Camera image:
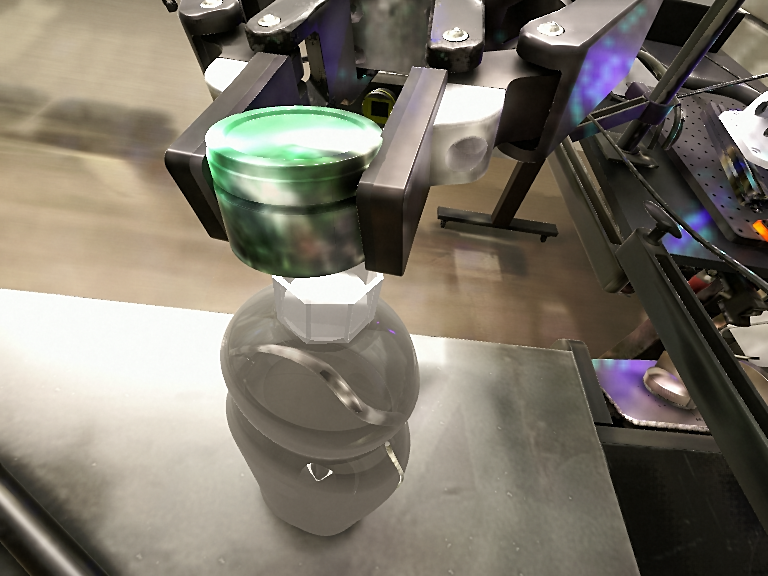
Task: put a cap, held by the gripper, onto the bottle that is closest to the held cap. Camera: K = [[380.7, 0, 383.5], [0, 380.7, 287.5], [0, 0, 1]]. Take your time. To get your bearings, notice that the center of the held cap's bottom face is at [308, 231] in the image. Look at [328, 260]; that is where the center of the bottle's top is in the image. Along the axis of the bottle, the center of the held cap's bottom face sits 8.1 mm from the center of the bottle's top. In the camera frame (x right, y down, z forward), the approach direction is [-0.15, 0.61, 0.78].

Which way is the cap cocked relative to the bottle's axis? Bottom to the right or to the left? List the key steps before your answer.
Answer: Bottom at [308, 231]
10 mm back along its center line: [304, 185]
If it were straight, that would be at [308, 191]
The difference has a component of 4.7 px to the left
At about 5.55 px/mm, that's 4.7 / 5.55 = 0.8 mm
Its tail end leans asin(0.8 / 10) = 5° that way, so its bottom points to the right
So: Right

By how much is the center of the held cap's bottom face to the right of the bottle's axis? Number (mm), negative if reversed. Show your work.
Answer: Bottom at [308, 231], bottle at [328, 260]
Gap along the axis ≈ 8.1 mm
Pushed straight on, it lands at [308, 257]
Its miss has a component of 20.0 px to the left
Scale that way ≈ 4.61 px/mm
Offset = 20.0 / 4.61 = 4.3 mm
So: -4.3

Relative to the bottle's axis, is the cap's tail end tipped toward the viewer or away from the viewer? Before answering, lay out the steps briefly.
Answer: If it were straight, the cap would be seen about 46° from end-on
It's seen about 58° from end-on
Its tail end leans 58 - 46 = 12° away from the viewer, so its bottom points toward the viewer
So: Away
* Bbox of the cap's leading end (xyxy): [230, 195, 383, 278]
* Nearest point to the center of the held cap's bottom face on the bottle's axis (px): [330, 233]
